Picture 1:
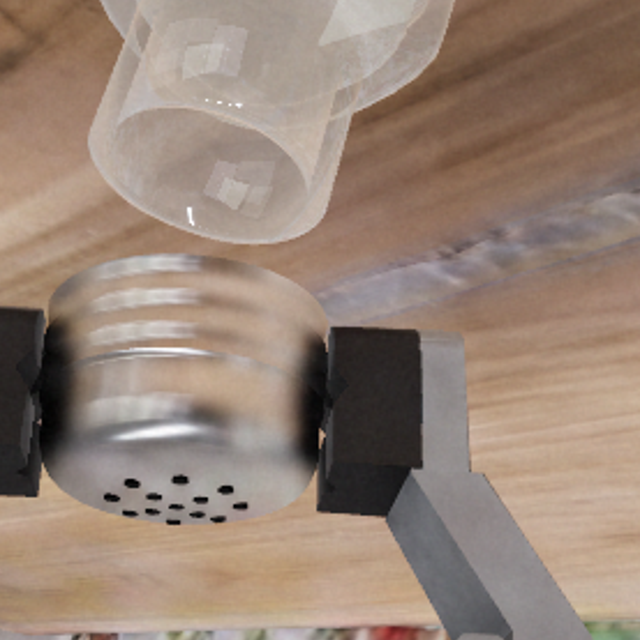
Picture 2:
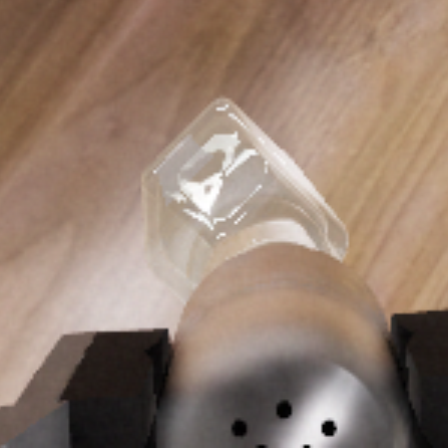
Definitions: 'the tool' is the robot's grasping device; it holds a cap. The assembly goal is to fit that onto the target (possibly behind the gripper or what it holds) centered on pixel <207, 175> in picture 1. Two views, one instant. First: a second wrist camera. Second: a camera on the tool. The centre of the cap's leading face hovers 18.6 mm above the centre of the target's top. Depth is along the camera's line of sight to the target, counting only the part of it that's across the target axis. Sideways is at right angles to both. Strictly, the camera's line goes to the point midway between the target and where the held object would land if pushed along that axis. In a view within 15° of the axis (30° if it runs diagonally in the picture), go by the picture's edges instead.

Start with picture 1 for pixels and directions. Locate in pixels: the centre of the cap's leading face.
(187, 324)

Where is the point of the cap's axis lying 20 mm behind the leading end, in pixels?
(177, 485)

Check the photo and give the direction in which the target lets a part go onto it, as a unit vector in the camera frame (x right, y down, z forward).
[0.24, -0.86, 0.45]

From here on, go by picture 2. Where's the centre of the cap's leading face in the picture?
(283, 351)

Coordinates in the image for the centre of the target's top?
(276, 309)

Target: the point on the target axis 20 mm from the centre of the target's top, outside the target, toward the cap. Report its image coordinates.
(304, 378)

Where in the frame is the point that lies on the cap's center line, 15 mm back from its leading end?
(283, 426)

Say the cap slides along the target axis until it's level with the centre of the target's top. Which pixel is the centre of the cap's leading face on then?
(260, 292)

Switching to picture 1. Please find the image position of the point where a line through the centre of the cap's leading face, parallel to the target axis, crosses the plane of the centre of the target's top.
(228, 197)

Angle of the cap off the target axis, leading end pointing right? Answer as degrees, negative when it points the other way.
-12

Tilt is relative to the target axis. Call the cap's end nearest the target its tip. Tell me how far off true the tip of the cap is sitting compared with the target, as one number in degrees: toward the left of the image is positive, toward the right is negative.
12°

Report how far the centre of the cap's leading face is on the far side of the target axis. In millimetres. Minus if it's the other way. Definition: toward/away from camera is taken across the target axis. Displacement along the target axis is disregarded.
3.3

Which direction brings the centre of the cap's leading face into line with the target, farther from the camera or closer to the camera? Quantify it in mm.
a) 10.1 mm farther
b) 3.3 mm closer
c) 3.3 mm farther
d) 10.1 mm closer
b

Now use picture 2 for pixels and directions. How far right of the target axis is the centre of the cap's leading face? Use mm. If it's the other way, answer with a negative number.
-1.5
